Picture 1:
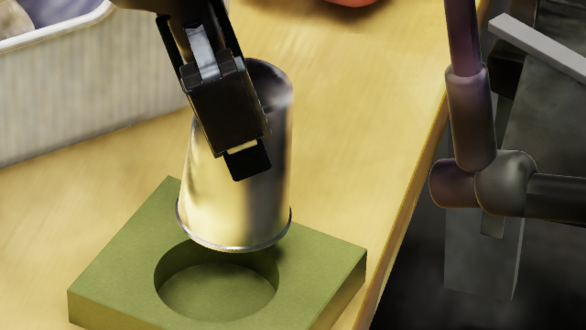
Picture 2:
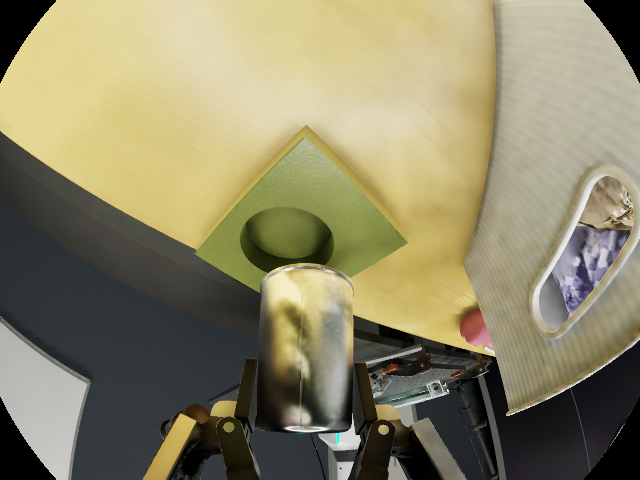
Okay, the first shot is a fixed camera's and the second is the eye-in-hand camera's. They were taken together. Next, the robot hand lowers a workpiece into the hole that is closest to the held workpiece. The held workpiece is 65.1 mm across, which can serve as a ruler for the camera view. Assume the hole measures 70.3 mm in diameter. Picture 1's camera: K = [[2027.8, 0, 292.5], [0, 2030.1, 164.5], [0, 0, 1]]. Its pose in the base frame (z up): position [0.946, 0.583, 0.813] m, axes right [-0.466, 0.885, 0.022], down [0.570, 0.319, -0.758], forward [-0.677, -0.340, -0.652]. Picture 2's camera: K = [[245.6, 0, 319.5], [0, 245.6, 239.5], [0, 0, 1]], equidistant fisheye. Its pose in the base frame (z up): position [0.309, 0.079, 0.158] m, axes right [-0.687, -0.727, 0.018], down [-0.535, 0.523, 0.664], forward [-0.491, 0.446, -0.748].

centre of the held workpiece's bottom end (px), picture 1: (233, 213)
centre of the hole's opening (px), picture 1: (216, 277)
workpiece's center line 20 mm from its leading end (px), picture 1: (236, 185)
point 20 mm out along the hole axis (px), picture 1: (216, 251)
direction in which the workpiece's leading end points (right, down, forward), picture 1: [-0.10, 0.76, 0.64]
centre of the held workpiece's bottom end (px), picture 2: (307, 292)
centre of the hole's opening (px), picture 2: (286, 246)
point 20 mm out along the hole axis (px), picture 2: (284, 266)
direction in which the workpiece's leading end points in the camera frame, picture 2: [-0.01, -0.72, 0.70]
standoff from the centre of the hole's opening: 31 mm
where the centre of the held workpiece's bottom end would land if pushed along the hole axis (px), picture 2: (307, 259)
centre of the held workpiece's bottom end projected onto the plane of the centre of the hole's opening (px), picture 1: (233, 254)
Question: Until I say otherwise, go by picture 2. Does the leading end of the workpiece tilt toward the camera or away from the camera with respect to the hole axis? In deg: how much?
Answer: toward, 4.4°
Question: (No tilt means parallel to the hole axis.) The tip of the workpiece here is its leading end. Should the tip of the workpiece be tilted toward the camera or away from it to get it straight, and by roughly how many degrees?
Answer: Away from the camera, 4.4°
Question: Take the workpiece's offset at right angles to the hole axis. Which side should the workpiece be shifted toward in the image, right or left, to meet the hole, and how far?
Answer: Left, 17 mm
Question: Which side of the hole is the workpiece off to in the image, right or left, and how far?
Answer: Right, 17 mm
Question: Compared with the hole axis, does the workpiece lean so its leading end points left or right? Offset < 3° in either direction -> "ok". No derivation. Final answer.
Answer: ok
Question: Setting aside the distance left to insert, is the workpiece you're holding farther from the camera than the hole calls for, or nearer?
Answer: Farther
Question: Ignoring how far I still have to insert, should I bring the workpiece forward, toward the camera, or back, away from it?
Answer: I should bring it forward.
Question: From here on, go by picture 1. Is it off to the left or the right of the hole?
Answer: right
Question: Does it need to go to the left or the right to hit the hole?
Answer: left
